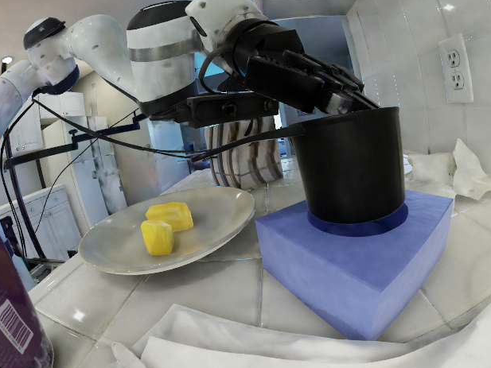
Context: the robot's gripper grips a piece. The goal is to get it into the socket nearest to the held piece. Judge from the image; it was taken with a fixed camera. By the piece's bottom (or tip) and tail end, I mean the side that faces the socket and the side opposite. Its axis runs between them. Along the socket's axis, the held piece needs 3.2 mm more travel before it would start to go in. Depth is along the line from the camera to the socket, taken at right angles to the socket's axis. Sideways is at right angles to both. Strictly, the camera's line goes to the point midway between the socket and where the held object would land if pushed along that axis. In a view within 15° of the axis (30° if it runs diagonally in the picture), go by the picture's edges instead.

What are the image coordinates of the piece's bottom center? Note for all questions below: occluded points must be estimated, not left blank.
[357, 205]
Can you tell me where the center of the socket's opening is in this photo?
[358, 210]
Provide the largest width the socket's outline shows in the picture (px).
101
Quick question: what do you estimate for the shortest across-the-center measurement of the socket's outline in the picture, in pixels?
45
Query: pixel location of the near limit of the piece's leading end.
[356, 226]
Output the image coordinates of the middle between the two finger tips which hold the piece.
[381, 127]
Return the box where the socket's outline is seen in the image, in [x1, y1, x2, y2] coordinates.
[307, 192, 408, 236]
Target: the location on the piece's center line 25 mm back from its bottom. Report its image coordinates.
[353, 170]
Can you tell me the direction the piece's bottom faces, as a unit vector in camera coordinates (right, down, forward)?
[0.21, 0.97, 0.12]
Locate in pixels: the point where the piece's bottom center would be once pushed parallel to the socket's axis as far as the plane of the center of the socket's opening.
[357, 209]
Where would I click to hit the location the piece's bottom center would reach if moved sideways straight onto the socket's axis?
[358, 205]
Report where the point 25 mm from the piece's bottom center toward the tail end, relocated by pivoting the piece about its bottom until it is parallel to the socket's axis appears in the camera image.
[356, 170]
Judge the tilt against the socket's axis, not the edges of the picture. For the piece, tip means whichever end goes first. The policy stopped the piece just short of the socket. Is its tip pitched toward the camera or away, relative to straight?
Its tip is pitched toward the camera.
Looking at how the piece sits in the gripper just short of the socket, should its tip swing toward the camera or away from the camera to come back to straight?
Its tip should swing 3.4° away from the camera.
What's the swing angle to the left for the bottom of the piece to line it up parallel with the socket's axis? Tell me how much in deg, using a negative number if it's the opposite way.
4.4
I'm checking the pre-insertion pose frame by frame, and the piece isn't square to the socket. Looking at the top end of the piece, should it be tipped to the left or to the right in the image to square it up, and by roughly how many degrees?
To the right, about 4.4°
